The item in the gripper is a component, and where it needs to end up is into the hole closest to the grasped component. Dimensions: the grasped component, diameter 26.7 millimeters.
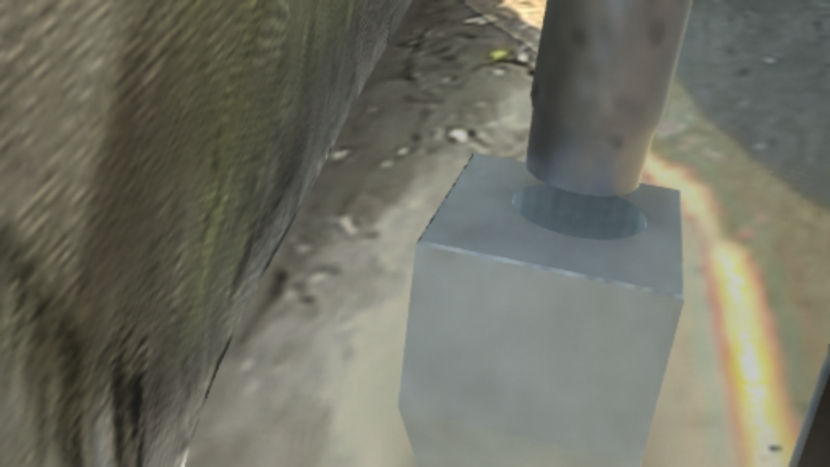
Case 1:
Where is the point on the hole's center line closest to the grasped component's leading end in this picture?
(585, 175)
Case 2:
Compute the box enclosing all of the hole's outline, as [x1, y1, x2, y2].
[512, 183, 646, 239]
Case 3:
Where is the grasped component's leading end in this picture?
(582, 171)
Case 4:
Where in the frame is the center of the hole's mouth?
(579, 209)
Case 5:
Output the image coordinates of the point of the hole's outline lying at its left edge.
(512, 197)
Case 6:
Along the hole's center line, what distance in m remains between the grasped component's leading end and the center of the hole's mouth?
0.0078 m
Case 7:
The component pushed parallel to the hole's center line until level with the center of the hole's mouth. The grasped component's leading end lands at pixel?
(575, 205)
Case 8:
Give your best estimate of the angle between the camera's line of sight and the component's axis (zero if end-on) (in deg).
69.0
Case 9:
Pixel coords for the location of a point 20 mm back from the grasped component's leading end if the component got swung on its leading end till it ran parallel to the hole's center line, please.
(600, 79)
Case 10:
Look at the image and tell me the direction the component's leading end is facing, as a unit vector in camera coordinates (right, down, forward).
[-0.11, 0.89, 0.45]
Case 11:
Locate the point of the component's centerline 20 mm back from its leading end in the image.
(601, 79)
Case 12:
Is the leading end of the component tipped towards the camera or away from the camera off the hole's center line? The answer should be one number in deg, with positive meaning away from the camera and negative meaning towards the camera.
1.1
